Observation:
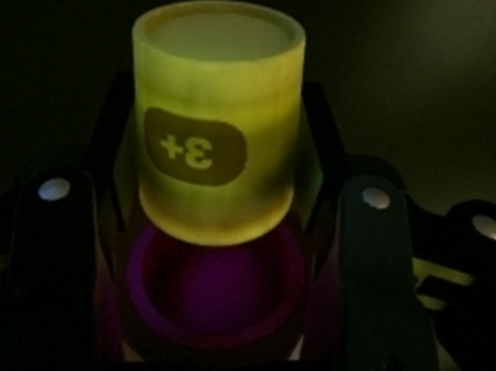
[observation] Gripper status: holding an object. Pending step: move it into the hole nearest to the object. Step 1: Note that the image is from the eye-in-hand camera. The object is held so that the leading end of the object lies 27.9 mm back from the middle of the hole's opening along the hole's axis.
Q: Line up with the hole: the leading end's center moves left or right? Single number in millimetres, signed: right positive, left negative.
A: -0.1
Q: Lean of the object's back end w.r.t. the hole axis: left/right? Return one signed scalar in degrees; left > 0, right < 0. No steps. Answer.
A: -1
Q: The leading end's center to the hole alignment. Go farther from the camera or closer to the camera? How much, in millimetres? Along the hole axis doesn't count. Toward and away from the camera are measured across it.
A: closer, 7.5 mm
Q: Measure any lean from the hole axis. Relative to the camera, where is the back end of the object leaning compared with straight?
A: Toward the camera
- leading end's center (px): (217, 182)
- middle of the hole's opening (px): (217, 259)
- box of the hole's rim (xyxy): [141, 205, 291, 333]
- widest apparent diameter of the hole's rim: 151 px
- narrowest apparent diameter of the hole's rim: 127 px
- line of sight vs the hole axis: 37 deg
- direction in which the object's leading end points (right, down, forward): [-0.05, 0.77, 0.63]
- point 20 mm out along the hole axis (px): (217, 218)
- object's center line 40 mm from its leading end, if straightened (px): (216, 59)
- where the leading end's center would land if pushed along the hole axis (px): (217, 241)
